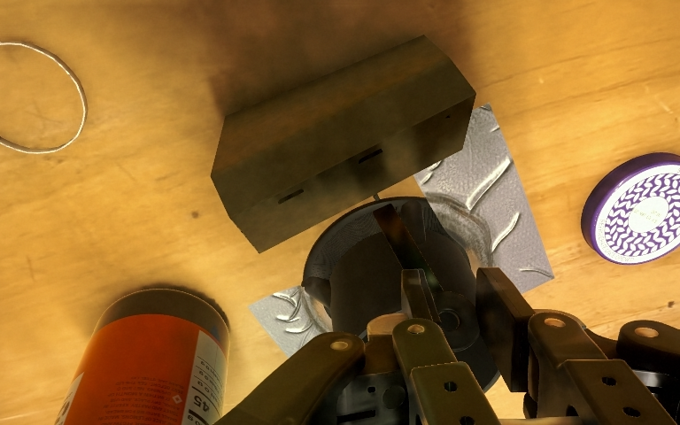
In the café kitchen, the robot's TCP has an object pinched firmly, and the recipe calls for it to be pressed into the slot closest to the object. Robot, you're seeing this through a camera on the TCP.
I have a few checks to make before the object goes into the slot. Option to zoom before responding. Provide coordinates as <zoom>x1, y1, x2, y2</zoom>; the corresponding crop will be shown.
<zoom>290, 100, 480, 290</zoom>
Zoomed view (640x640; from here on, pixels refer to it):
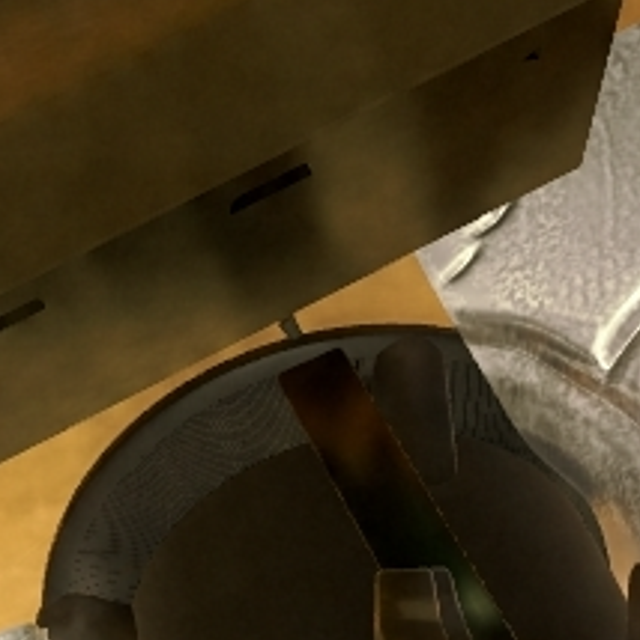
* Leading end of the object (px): (307, 360)
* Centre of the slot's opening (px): (271, 187)
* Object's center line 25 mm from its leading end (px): (421, 549)
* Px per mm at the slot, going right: 9.3
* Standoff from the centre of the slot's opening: 16.3 mm
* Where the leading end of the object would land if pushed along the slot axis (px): (237, 244)
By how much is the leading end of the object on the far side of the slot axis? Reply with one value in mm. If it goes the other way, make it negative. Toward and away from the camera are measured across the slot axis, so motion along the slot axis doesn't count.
8.0
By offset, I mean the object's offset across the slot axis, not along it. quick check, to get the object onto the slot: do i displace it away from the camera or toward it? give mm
toward the camera, 8.0 mm
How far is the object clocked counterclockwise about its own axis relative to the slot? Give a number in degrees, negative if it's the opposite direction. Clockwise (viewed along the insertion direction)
-6
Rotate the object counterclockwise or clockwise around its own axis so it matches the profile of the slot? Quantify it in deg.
Counterclockwise, 6 degrees
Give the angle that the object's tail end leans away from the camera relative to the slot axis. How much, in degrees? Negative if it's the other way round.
-4
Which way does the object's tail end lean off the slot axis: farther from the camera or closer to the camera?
Closer
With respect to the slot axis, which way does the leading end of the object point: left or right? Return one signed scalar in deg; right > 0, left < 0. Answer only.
0
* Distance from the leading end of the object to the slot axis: 10.3 mm
